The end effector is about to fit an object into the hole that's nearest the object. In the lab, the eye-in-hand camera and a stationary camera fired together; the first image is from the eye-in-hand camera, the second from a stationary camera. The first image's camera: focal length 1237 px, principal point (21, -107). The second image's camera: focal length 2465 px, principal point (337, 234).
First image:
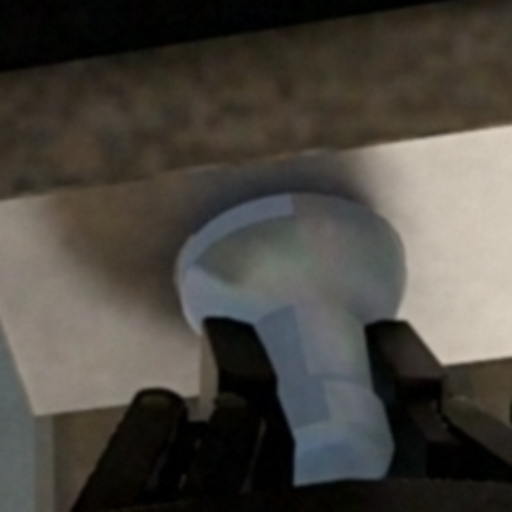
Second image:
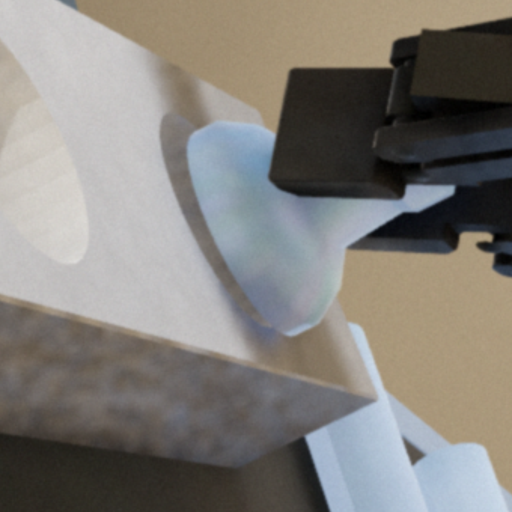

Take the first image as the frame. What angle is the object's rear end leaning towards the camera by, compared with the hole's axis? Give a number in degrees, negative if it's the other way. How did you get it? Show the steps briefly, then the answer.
Leading end at (289, 270)
30 mm back along its center line: (327, 445)
If it were straight, that would be at (326, 446)
The difference has a component of 0.6 px towards the camera
At about 4.15 px/mm, that's 0.6 / 4.15 = 0.1 mm
Its rear end leans asin(0.1 / 30) = 0° that way
Answer: 0
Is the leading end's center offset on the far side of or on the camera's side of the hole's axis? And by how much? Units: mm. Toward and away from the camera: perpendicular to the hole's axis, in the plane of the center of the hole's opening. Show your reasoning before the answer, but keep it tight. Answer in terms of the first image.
The first image: leading end at (289, 270), hole at (288, 272)
The second image: leading end at (245, 233), hole at (222, 219)
Let g be the gap along the axis, d the offset away from the first image's camera, and s the offset to the right in the first image
s ≈ 0.2 mm
In the first image it looks -0.3 mm out along the axis: 0.79 g + 0.62 d = -0.3
In the second image it looks 3.6 mm across the axis (down is positive): -0.97 d - 0.26 s = 3.6
Solving: g = 2.6 mm, d = -3.8 mm
Answer: 3.8 mm to the camera's side
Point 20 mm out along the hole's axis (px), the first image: (311, 381)
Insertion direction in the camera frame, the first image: [0.01, -0.56, 0.83]
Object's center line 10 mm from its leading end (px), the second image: (301, 205)
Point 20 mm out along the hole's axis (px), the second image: (333, 162)
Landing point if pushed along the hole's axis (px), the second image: (230, 241)
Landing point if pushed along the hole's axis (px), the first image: (286, 257)
